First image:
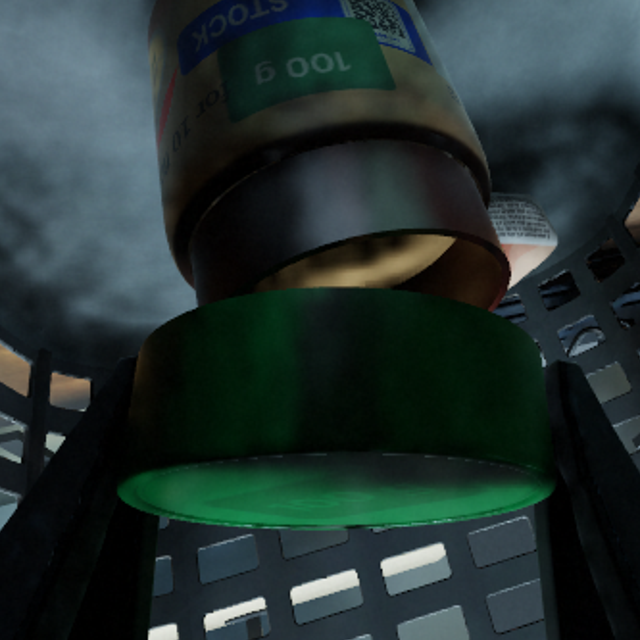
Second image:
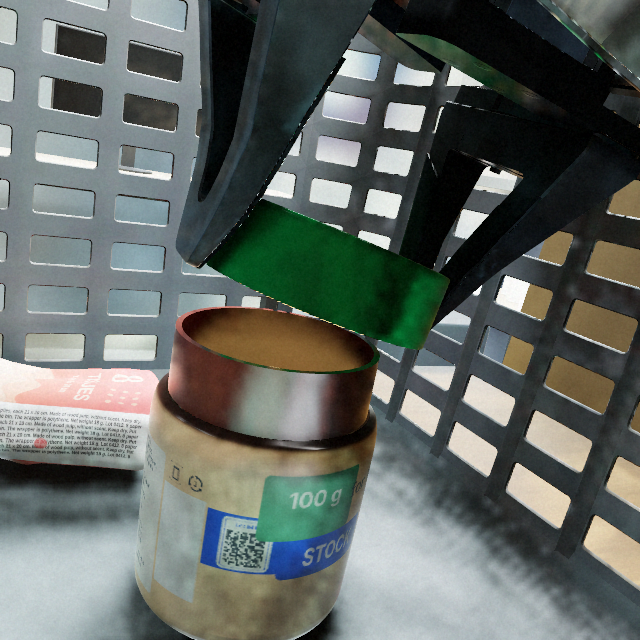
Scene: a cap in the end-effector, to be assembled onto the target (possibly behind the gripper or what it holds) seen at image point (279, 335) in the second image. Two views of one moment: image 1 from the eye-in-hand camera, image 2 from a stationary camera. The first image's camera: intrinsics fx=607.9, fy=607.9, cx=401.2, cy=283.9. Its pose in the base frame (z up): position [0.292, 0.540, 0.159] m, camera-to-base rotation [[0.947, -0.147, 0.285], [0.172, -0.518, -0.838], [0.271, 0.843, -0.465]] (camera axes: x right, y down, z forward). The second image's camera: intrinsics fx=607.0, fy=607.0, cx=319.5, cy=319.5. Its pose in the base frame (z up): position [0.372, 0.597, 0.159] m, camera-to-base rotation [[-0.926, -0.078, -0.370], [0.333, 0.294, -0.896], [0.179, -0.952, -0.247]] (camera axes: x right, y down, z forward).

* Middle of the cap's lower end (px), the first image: [345, 378]
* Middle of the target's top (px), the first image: [364, 322]
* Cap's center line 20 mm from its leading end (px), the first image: [343, 498]
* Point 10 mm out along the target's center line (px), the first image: [377, 369]
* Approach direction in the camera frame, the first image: [-0.27, -0.84, 0.47]
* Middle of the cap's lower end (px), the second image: [312, 301]
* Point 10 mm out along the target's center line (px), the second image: [285, 302]
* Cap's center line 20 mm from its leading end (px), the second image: [339, 235]
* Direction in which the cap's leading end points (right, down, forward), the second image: [-0.38, 0.92, 0.11]
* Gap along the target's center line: 11.8 mm
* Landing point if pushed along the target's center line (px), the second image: [304, 340]
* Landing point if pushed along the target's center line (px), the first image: [330, 319]

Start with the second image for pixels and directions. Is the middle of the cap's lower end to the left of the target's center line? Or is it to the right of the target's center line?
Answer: Right

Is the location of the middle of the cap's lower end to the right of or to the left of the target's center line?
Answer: Right

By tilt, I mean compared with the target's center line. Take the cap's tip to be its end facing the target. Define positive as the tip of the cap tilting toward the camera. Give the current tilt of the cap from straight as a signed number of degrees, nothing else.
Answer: 7

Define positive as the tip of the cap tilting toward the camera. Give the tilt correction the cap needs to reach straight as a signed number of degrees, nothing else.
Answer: -7

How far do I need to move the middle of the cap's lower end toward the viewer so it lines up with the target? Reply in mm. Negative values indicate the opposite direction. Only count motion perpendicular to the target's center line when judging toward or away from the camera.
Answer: -0.8

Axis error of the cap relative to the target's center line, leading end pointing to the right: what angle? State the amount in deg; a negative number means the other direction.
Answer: -12

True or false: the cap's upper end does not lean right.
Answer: false

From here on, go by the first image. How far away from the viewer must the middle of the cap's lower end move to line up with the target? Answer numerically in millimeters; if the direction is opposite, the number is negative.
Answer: 4.6

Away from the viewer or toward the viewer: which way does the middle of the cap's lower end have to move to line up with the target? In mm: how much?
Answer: Away, 4.6 mm
